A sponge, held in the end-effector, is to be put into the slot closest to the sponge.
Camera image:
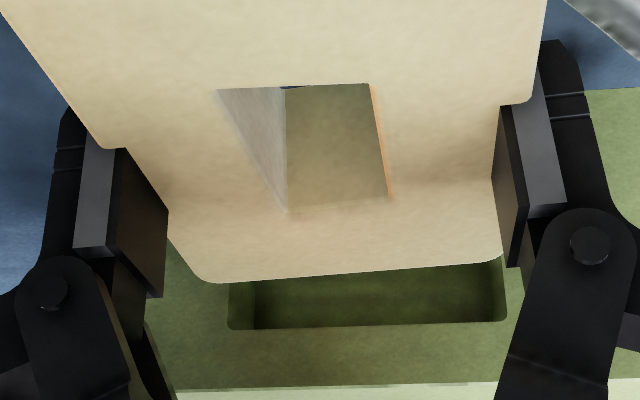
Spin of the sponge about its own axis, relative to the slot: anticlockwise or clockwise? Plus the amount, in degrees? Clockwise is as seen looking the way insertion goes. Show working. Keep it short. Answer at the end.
Across its leading end, its midline runs from [210, 226] to [485, 202]
Matched to the slot, that would run from [211, 220] to [486, 208]
So it's rolled about 3° anticlockwise
Final answer: 3 degrees anticlockwise
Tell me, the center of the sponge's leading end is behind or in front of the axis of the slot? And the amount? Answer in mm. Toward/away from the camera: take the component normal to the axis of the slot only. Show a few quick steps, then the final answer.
Leading end at [346, 214], slot at [363, 266]
Gap along the axis ≈ 24.6 mm
Pushed straight in, it lands at [354, 256]
Its miss has a component of 11.6 px away from the viewer
Scale that way ≈ 3.58 px/mm
Offset = 11.6 / 3.58 = 3.2 mm
Final answer: 3.2 mm behind
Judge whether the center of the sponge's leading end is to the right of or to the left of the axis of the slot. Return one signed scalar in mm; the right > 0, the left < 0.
-1.6
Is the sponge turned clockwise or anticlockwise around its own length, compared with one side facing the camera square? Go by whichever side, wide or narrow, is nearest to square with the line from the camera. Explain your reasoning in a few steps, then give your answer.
Across its leading end, its midline runs from [210, 226] to [485, 202]
Square to the camera, that would run from [211, 237] to [482, 191]
So it's rolled about 5° clockwise
Final answer: Clockwise
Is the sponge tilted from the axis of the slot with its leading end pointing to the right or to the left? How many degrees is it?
1 degree left
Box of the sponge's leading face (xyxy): [209, 146, 495, 286]
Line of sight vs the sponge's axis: 27 degrees
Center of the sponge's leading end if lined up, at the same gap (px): [355, 225]
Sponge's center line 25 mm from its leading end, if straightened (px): [334, 159]
